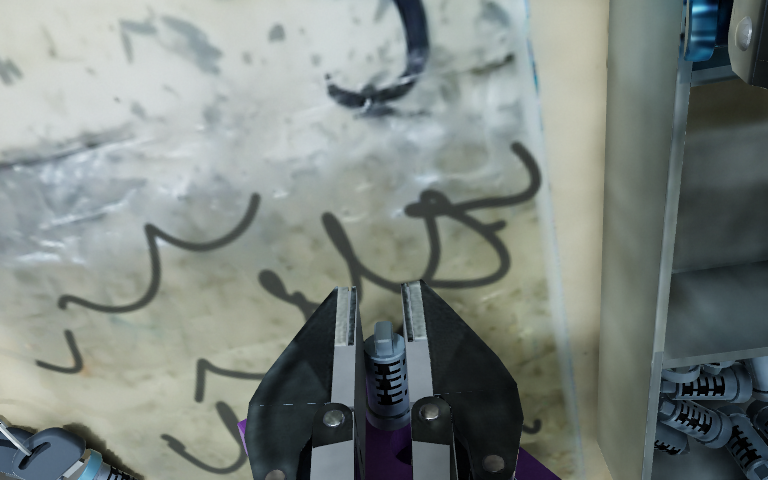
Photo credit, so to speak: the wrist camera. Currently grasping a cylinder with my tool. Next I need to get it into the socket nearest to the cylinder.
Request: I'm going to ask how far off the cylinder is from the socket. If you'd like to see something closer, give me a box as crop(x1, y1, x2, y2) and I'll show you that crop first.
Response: crop(290, 260, 510, 480)
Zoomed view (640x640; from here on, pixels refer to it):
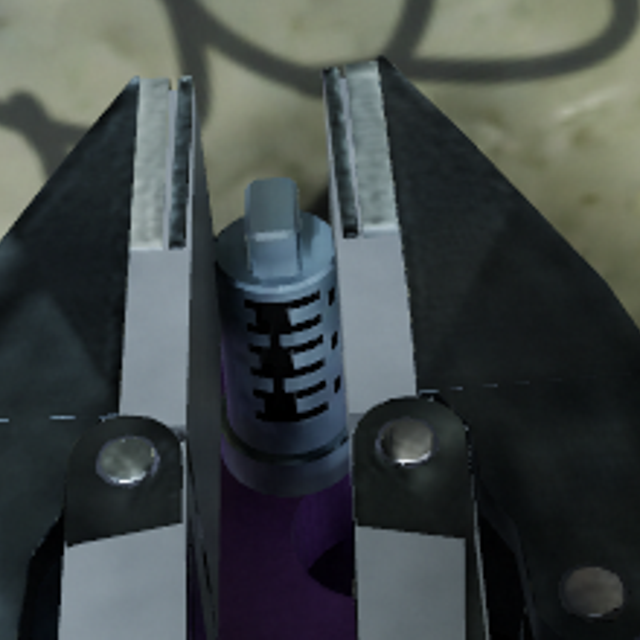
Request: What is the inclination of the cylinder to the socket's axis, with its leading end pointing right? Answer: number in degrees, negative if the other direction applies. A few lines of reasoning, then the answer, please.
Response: Leading end at [291, 443]
30 mm back along its center line: [272, 212]
If it were straight, that would be at [264, 211]
The difference has a component of 8.1 px right
At about 10.62 px/mm, that's 8.1 / 10.62 = 0.8 mm
Its back end leans asin(0.8 / 30) = 2° that way, so its leading end points left
Answer: -2
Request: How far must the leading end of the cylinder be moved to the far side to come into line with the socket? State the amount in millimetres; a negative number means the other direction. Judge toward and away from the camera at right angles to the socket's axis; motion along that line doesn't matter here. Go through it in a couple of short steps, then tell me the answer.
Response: Leading end at [291, 443], socket at [375, 528]
Gap along the axis ≈ 8.2 mm
Pushed straight in, it lands at [298, 500]
Its miss has a component of 35.8 px to the far side
Scale that way ≈ 7.59 px/mm
Offset = 35.8 / 7.59 = 4.7 mm
Answer: -4.7
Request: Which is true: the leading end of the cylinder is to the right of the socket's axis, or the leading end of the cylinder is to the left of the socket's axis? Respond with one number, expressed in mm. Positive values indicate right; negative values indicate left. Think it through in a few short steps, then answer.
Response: Leading end at [291, 443], socket at [375, 528]
Gap along the axis ≈ 8.2 mm
Pushed straight in, it lands at [298, 500]
Its miss has a component of 73.2 px left
Scale that way ≈ 9.59 px/mm
Offset = 73.2 / 9.59 = 7.6 mm
Answer: -7.6
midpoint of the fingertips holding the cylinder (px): [270, 201]
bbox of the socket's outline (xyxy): [291, 464, 460, 599]
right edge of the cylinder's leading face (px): [362, 437]
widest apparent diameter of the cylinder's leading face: 141 px
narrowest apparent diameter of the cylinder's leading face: 106 px
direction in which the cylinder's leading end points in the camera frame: [0.07, 0.88, 0.48]
